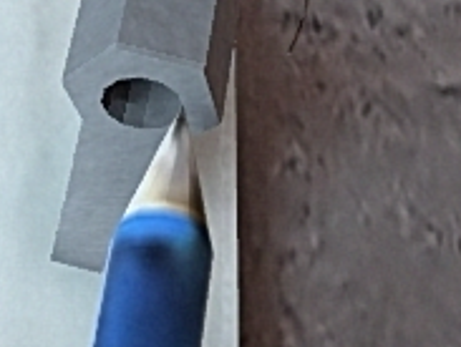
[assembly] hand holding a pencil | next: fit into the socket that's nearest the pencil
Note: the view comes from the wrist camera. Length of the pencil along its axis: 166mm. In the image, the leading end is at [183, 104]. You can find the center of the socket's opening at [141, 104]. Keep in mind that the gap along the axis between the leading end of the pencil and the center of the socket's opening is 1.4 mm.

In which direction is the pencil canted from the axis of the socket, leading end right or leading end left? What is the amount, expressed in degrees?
1° left
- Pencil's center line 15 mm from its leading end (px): [161, 248]
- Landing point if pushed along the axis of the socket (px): [185, 91]
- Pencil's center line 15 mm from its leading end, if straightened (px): [158, 249]
